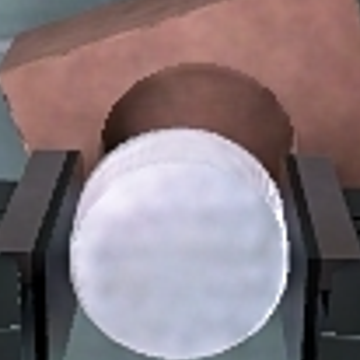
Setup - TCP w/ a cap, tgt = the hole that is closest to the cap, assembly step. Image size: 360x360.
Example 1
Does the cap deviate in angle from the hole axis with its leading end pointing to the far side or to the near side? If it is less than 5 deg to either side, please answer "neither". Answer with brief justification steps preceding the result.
Leading end at (179, 224)
10 mm back along its center line: (179, 254)
If it were straight, that would be at (179, 257)
The difference has a component of 2.2 px to the near side
At about 6.41 px/mm, that's 2.2 / 6.41 = 0.3 mm
Its rear end leans asin(0.3 / 10) = 2° that way, so its leading end points to the far side
So: neither

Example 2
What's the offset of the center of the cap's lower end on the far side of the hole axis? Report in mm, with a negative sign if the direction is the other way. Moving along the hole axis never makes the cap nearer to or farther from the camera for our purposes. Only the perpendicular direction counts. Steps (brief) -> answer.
Leading end at (179, 224), hole at (197, 157)
Gap along the axis ≈ 21.0 mm
Pushed straight in, it lands at (181, 168)
Its miss has a component of 10.8 px to the far side
Scale that way ≈ 5.59 px/mm
Offset = 10.8 / 5.59 = 1.9 mm
So: 1.9

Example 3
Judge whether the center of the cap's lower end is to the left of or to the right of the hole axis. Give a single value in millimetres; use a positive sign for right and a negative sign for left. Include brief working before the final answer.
Leading end at (179, 224), hole at (197, 157)
Gap along the axis ≈ 21.0 mm
Pushed straight in, it lands at (181, 168)
Its miss has a component of 16.7 px left
Scale that way ≈ 6.07 px/mm
Offset = 16.7 / 6.07 = 2.8 mm
So: -2.8

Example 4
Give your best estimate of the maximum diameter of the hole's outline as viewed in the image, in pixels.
198 px

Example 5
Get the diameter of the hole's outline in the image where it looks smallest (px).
181 px

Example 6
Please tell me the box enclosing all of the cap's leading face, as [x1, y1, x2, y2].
[76, 127, 283, 316]

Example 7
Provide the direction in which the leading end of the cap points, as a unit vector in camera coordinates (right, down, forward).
[0.00, -0.34, 0.94]

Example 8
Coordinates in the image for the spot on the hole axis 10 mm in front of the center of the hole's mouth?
(198, 182)

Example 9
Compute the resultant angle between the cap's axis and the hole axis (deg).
2 deg
